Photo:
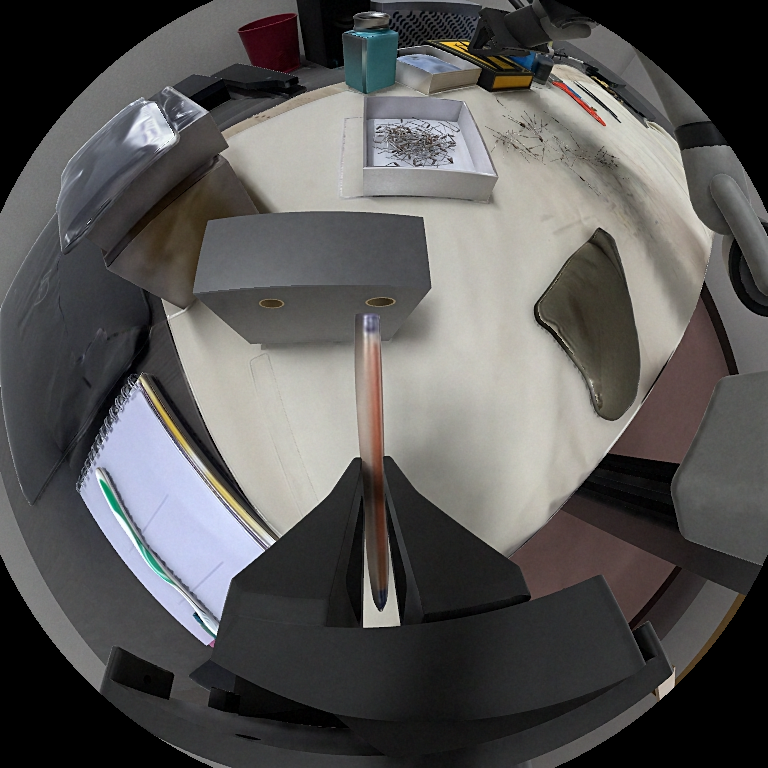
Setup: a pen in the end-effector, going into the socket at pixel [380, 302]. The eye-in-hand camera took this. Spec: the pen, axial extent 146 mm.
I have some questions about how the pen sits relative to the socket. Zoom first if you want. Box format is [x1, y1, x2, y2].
[220, 180, 450, 410]
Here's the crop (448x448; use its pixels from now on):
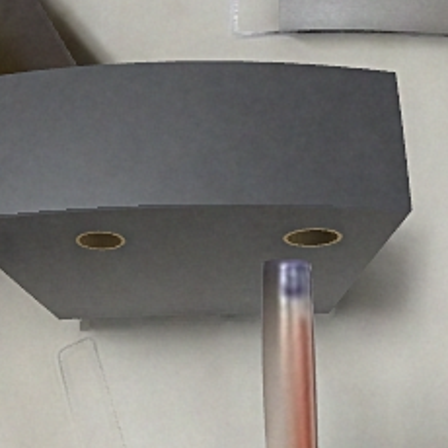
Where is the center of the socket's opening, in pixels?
(312, 237)
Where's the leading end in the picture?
(286, 261)
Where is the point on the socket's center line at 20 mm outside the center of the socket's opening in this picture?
(316, 323)
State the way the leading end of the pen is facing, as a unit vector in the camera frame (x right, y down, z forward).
[-0.03, -1.00, -0.09]
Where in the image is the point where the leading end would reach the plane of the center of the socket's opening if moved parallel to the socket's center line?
(285, 208)
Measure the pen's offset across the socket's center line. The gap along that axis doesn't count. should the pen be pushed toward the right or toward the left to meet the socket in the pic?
toward the right
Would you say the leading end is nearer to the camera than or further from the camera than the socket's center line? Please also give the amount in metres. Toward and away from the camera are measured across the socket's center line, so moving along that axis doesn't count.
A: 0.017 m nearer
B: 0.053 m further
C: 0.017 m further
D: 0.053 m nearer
A
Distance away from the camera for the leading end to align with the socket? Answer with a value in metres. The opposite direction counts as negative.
0.017
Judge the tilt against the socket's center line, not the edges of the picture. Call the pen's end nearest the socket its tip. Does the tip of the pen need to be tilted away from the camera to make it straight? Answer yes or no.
yes
